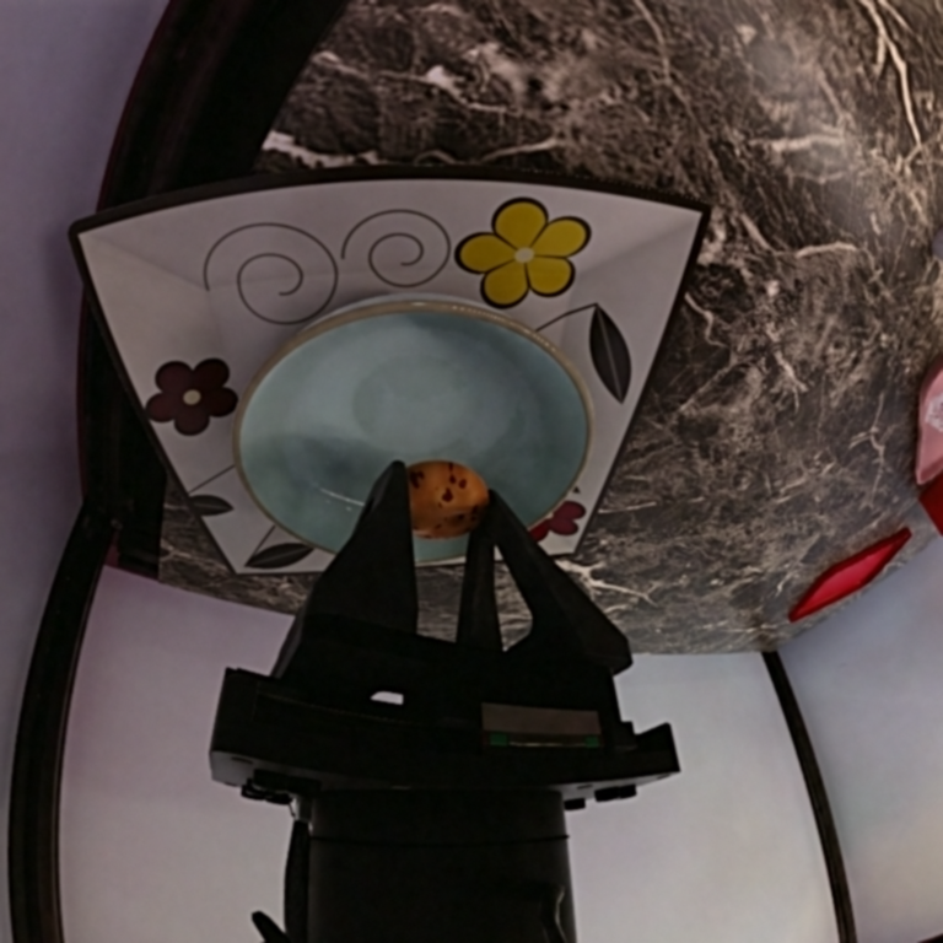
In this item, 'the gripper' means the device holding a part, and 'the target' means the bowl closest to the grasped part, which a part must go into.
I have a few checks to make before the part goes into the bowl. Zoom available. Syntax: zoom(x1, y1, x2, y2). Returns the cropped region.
zoom(90, 170, 660, 740)
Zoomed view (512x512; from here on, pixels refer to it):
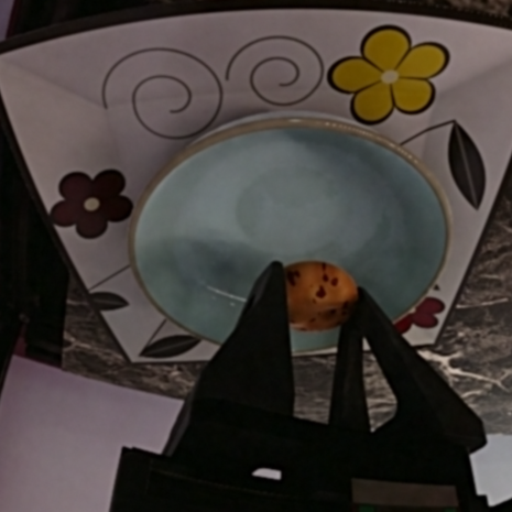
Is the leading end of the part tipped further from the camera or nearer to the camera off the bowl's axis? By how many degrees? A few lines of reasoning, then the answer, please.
If it were straight, the part would be seen about 51° from end-on
It's seen about 46° from end-on
Its tail end leans 51 - 46 = 5° nearer to the camera, so its leading end points further from the camera
Final answer: 5 deg further
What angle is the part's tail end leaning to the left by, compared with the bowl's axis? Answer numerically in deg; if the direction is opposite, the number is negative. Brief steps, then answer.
Leading end at (311, 292)
10 mm back along its center line: (311, 311)
If it were straight, that would be at (313, 312)
The difference has a component of 2.6 px to the left
At about 2.66 px/mm, that's 2.6 / 2.66 = 1.0 mm
Its tail end leans asin(1.0 / 10) = 6° that way, so its leading end points to the right
Final answer: 6
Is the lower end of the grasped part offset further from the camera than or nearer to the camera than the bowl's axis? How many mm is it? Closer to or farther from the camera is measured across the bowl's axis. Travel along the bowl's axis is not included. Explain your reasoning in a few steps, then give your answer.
Leading end at (311, 292), bowl at (292, 271)
Gap along the axis ≈ 2.2 mm
Pushed straight in, it lands at (311, 288)
Its miss has a component of 18.7 px further from the camera
Scale that way ≈ 1.7 px/mm
Offset = 18.7 / 1.7 = 11.0 mm
Final answer: 11.0 mm further
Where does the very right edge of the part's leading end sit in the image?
(356, 290)
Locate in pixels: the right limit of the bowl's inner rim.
(444, 256)
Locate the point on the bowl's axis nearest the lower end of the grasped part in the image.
(292, 275)
